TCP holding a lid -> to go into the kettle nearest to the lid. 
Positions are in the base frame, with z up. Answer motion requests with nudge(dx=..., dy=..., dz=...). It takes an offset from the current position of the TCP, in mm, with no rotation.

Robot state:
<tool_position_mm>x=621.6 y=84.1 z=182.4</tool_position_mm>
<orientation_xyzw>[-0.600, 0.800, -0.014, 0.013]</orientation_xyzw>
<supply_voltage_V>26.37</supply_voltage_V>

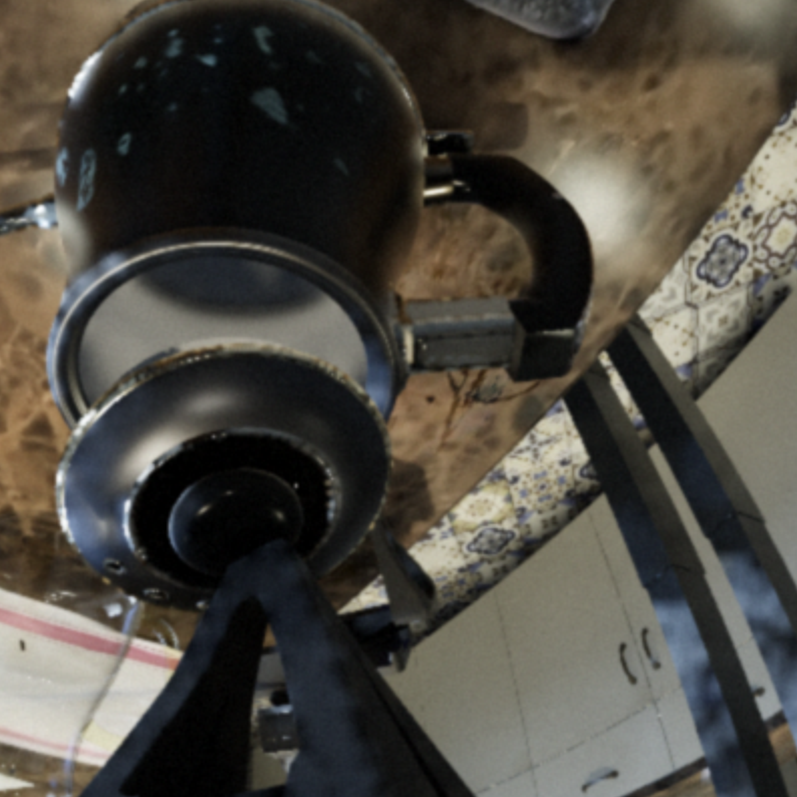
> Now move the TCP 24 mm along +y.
nudge(dx=0.0, dy=24.0, dz=0.0)
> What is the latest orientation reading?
[-0.600, 0.800, -0.014, 0.013]
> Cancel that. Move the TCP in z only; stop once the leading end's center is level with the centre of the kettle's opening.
nudge(dx=0.0, dy=0.0, dz=-14.4)
